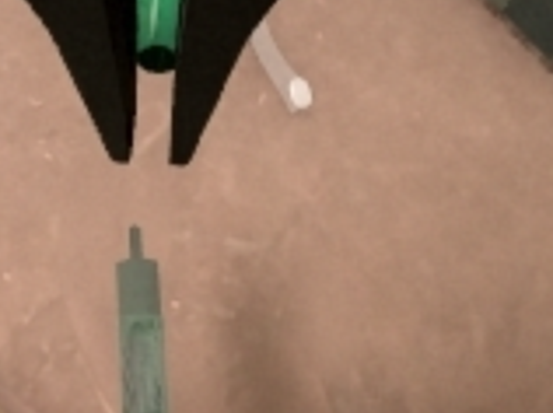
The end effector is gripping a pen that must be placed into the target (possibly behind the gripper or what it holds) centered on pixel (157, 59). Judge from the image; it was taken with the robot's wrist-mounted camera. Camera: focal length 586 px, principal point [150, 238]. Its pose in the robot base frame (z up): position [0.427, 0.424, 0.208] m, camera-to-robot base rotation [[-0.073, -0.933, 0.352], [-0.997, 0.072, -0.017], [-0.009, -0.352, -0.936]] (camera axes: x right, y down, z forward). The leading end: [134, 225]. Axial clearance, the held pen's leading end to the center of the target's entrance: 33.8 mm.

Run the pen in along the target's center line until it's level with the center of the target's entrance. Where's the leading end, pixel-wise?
[146, 64]

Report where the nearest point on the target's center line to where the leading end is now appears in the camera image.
[146, 222]

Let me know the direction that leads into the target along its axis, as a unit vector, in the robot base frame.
[0.99, -0.13, 0.00]

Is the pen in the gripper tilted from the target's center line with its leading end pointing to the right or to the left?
Left

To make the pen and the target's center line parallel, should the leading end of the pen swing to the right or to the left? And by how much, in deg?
7° right

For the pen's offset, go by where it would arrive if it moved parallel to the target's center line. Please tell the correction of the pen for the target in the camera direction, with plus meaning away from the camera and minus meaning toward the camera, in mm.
-1.7 mm

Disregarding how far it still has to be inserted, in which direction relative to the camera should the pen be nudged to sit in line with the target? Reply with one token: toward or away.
toward

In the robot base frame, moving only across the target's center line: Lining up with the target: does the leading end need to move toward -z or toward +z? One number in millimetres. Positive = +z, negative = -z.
1.6

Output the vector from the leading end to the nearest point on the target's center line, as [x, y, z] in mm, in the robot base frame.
[-0.3, -2.1, 1.6]

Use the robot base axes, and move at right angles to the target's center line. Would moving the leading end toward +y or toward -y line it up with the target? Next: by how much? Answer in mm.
2.1 mm -y
